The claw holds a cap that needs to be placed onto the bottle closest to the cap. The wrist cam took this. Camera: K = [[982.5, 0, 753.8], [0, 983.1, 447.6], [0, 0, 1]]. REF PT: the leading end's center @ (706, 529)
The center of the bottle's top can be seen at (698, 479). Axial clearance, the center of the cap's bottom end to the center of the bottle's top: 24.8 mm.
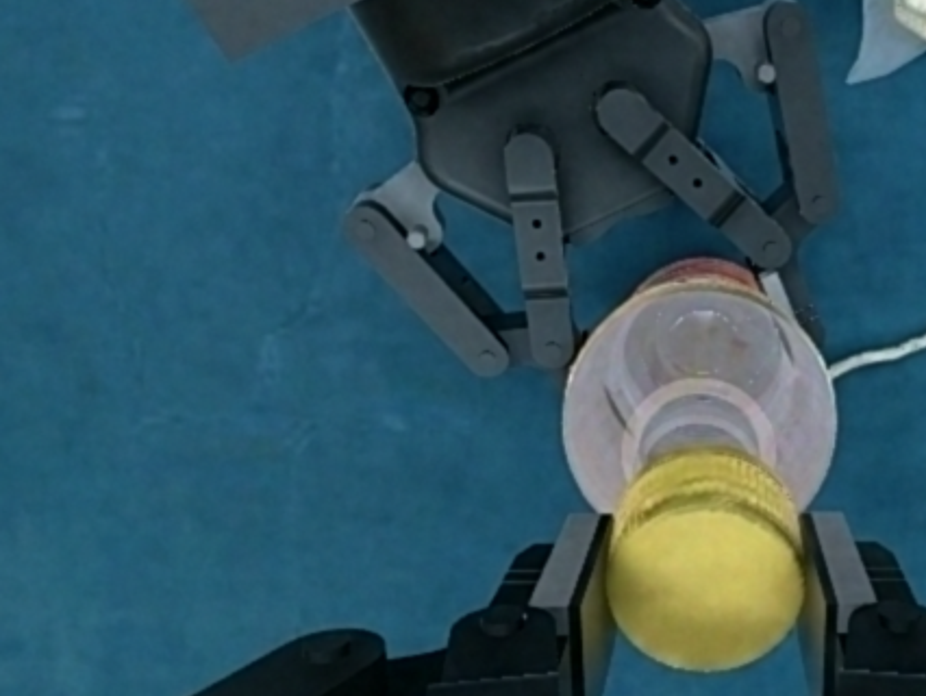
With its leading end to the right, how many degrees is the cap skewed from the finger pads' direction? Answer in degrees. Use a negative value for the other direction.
0
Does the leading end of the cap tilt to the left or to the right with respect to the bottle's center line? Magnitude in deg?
1° left
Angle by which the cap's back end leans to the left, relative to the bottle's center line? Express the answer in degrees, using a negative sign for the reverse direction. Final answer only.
-1
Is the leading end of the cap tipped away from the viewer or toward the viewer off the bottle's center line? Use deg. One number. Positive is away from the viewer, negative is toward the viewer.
-8
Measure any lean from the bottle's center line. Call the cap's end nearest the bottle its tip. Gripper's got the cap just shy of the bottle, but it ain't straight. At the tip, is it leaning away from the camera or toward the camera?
Toward
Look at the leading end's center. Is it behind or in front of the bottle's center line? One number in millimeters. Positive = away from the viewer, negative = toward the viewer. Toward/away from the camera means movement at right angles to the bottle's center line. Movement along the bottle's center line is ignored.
2
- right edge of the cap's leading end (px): (797, 533)
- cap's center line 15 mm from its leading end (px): (706, 573)
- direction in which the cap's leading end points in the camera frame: [-0.04, -0.37, 0.93]
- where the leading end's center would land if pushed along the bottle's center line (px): (708, 489)
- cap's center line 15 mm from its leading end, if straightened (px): (705, 560)
